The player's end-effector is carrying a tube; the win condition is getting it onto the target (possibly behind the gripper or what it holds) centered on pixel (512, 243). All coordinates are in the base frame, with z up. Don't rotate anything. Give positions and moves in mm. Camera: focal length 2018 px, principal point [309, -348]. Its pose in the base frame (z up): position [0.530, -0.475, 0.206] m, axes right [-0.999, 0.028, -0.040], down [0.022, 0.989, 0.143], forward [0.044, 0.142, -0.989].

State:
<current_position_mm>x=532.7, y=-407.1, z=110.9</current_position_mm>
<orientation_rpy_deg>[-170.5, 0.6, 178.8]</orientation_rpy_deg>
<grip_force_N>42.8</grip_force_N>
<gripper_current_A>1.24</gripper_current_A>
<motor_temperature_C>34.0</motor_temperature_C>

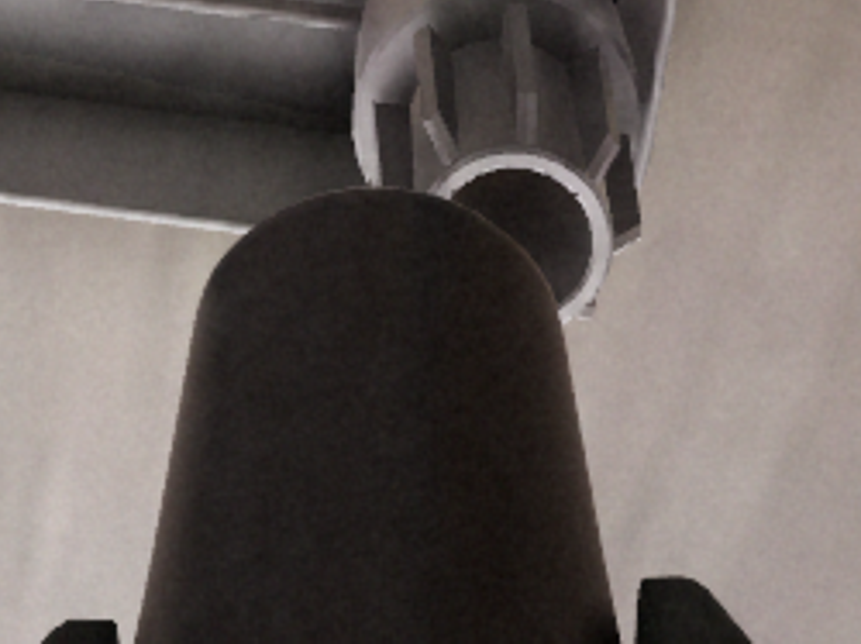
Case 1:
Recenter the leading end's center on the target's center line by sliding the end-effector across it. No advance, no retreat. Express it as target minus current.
x=-9.4, y=3.1, z=0.0
